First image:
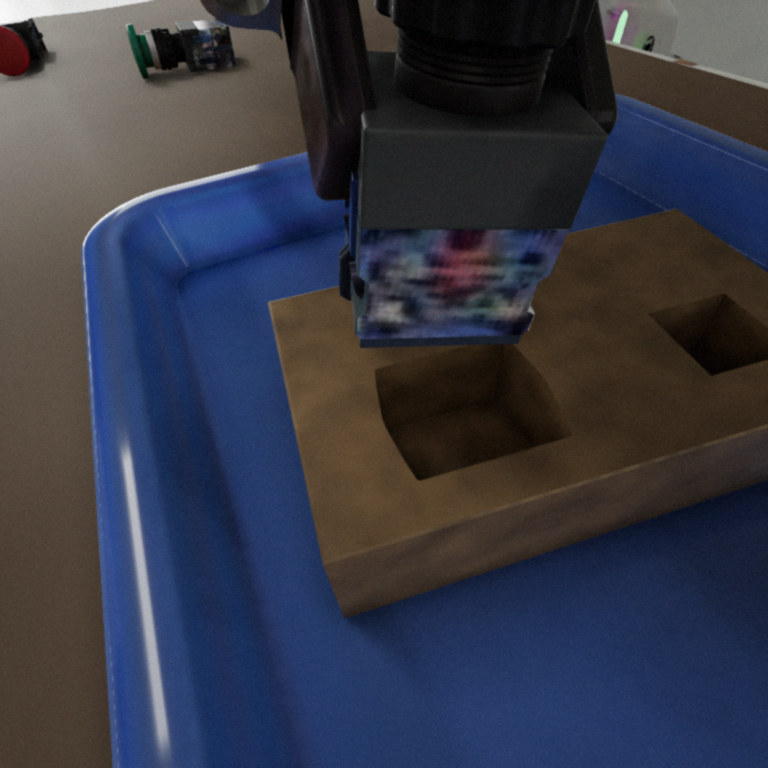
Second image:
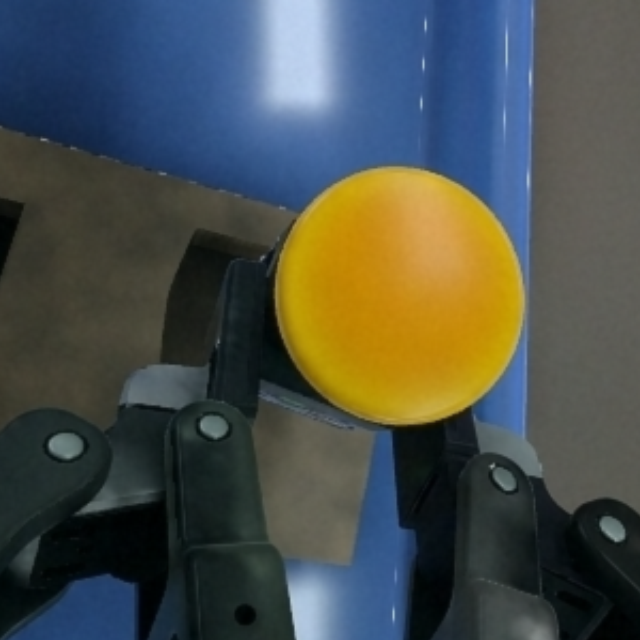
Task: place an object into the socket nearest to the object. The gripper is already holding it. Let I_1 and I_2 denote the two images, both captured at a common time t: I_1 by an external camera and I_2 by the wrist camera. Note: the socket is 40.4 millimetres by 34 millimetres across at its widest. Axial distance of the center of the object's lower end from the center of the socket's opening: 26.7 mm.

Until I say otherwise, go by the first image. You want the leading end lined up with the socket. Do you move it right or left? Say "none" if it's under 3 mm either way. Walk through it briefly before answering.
Leading end at x=428, y=297, socket at x=466, y=400
Gap along the axis ≈ 26.7 mm
Pushed straight in, it lands at x=428, y=385
Its miss has a component of 38.7 px left
Scale that way ≈ 4.22 px/mm
Offset = 38.7 / 4.22 = 9.2 mm
=> right
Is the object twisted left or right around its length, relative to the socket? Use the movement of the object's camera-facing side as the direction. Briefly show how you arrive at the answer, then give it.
Across its leading end, its midline runs from x=342, y=299 to x=510, y=296
Matched to the socket, that would run from x=344, y=308 to x=505, y=287
So it's rolled about 10° left
=> left
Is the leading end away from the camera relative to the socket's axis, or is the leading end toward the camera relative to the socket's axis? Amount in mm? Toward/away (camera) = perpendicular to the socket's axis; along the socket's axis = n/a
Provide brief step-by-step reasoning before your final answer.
The first image: leading end at x=428, y=297, socket at x=466, y=400
The second image: leading end at x=301, y=344, socket at x=249, y=311
Let g be the gap along the axis, d the offset away from the first image's camera, and s the offset to the right in the first image
s ≈ -9.2 mm
In the first image it looks 20.0 mm out along the axis: 0.64 g + 0.76 d + 0.05 s = 20.0
In the second image it looks 9.9 mm out along the axis: 0.26 g - 0.71 d - 0.65 s = 9.9
Solving: g = 26.8 mm, d = 4.3 mm
=> 4.3 mm away
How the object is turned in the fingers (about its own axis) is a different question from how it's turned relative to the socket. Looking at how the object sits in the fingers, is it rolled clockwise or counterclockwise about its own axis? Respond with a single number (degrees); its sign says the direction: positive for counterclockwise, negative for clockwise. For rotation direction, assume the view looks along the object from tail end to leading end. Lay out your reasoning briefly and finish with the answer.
Across its leading end, its midline runs from x=342, y=299 to x=510, y=296
Square in the fingers, that would run from x=344, y=309 to x=505, y=287
So it's rolled about 10° clockwise
=> -10
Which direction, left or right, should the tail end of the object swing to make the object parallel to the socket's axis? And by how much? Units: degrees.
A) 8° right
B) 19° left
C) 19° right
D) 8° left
D
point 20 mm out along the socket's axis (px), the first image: x=471, y=337
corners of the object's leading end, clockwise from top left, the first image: x=338, y=257, x=493, y=256, x=530, y=343, x=347, y=349
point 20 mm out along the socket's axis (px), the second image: x=271, y=306
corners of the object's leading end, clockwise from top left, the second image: x=253, y=257, x=392, y=315, x=350, y=433, x=202, y=376
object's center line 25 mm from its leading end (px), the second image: x=327, y=331
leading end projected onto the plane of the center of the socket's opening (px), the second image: x=268, y=346
